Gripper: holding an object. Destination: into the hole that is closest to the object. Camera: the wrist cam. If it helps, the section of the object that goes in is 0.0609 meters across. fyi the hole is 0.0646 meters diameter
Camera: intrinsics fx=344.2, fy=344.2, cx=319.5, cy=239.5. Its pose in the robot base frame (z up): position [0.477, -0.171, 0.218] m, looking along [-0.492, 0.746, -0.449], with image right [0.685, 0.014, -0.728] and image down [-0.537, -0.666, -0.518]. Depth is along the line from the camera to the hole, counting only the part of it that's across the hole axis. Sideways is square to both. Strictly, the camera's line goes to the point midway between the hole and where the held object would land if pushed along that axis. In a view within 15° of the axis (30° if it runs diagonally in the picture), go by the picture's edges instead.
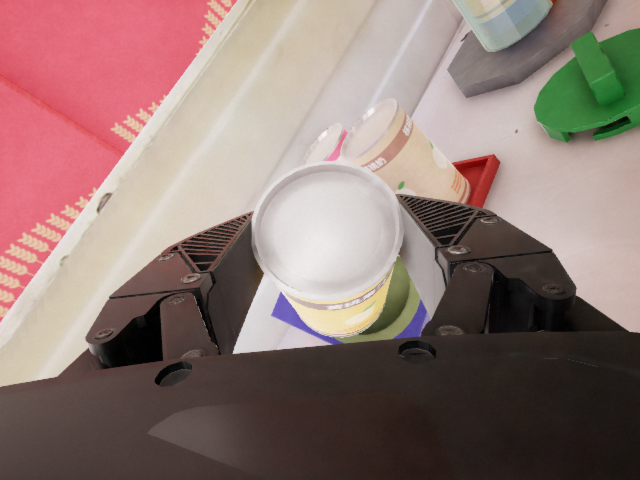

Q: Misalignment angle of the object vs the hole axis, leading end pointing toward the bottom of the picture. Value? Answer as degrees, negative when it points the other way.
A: 14
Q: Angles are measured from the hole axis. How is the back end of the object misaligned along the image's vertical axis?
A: Tilted up
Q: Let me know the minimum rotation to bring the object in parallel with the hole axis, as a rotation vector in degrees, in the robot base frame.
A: [-3, -19, -8]
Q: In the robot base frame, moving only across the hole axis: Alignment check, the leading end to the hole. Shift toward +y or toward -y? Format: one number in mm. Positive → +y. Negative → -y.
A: 3
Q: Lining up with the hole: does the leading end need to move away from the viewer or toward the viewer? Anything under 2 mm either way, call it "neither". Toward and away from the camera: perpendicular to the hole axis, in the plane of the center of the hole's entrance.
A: Toward
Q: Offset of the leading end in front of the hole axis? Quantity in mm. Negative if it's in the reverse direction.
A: -5
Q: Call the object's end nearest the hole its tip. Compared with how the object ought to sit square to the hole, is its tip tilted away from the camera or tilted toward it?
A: Away from the camera
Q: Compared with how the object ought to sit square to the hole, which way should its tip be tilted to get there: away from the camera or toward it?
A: Toward it
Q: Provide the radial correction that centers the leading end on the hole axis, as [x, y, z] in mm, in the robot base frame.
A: [9.7, 2.5, -1.8]
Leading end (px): (338, 288)
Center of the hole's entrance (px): (362, 286)
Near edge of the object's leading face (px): (380, 314)
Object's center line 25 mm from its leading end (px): (336, 276)
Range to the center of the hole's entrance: 24.0 cm
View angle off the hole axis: 23°
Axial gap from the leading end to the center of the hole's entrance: 20 mm
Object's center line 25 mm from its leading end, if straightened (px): (321, 280)
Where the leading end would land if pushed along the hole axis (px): (350, 294)
